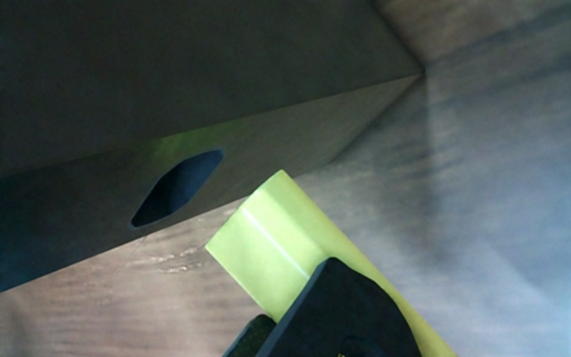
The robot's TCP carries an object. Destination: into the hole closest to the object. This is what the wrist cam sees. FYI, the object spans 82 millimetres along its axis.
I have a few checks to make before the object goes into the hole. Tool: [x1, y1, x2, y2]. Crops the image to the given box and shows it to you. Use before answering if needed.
[100, 0, 420, 320]
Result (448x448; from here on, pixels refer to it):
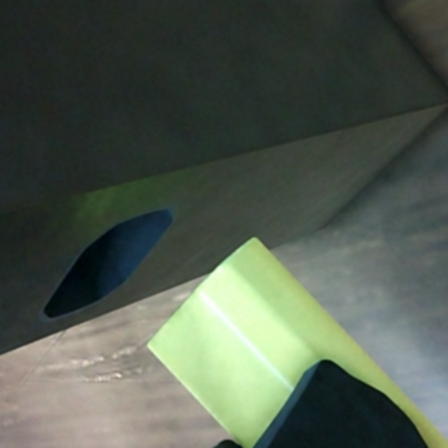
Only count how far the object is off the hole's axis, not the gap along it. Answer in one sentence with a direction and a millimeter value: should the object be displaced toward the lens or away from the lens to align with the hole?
It should be displaced 0.9 mm away from the lens.
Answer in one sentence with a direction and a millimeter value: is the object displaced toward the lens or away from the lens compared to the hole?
It is displaced 0.9 mm toward the lens.
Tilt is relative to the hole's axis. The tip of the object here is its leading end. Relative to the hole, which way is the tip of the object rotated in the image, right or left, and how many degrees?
Left, 10 degrees
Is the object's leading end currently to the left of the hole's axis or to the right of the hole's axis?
right
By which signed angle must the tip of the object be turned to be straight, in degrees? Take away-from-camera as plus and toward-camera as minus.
+8°
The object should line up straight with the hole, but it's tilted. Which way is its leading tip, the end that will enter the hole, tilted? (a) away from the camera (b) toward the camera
b
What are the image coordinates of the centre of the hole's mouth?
(107, 265)
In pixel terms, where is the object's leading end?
(198, 292)
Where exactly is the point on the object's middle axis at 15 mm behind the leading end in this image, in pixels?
(272, 370)
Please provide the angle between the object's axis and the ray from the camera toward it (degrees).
86°
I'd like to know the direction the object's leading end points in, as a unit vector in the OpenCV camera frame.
[-0.69, -0.72, 0.06]
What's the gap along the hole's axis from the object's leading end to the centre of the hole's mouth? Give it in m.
0.0108 m
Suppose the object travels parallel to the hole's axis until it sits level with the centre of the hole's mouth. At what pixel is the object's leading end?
(158, 231)
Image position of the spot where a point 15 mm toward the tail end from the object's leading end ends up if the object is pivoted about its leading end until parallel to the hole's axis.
(257, 382)
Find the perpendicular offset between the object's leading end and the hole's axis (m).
0.0088 m
